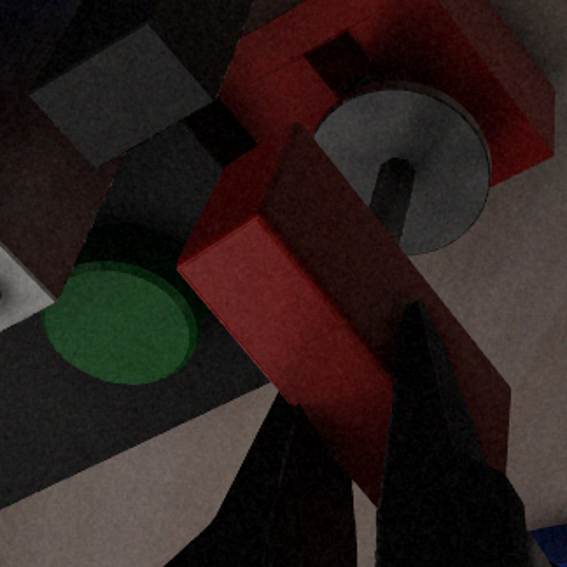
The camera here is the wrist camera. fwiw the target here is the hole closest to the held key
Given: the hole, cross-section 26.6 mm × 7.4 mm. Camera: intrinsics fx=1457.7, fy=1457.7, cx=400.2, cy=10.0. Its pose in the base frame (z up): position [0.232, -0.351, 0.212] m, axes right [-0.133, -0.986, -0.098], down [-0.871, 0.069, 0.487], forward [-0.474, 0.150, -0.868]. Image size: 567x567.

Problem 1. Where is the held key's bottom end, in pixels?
[408, 130]
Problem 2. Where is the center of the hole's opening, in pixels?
[379, 108]
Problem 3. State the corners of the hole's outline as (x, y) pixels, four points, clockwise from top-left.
[306, 54], [348, 31], [450, 161], [409, 182]
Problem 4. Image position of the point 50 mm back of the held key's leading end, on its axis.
[364, 306]
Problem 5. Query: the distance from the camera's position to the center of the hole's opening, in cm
22.1 cm
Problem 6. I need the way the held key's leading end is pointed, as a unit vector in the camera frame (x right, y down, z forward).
[0.11, -0.33, 0.94]
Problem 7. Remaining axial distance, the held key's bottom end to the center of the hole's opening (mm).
4 mm
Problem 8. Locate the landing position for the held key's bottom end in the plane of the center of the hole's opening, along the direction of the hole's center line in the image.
[410, 116]
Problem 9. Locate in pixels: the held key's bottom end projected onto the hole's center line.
[376, 122]
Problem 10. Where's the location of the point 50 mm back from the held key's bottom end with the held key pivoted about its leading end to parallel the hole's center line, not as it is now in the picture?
[369, 364]
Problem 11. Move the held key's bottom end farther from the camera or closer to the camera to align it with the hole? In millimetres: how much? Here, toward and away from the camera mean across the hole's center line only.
0 mm
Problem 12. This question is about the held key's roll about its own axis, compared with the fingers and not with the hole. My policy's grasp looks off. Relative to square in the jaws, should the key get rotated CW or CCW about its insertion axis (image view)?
CW
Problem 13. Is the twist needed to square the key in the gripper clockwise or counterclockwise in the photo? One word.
clockwise
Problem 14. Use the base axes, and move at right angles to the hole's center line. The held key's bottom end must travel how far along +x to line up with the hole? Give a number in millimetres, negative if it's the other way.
2
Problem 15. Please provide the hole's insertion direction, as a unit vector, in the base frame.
[0.00, 0.00, -1.00]
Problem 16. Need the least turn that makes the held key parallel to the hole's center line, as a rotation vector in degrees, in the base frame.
[-1, -10, 0]
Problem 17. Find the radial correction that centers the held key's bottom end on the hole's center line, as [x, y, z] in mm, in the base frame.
[1.7, 4.5, 0.0]
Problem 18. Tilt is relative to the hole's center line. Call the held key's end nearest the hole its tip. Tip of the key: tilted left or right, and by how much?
Right by 2°
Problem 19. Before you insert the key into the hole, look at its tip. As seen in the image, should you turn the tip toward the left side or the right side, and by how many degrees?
The left side, 2 degrees
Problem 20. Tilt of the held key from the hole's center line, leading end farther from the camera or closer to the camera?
Farther
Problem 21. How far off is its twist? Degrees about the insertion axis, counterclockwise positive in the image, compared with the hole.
+2
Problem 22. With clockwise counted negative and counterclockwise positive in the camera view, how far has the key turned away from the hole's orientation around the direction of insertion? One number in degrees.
+2°
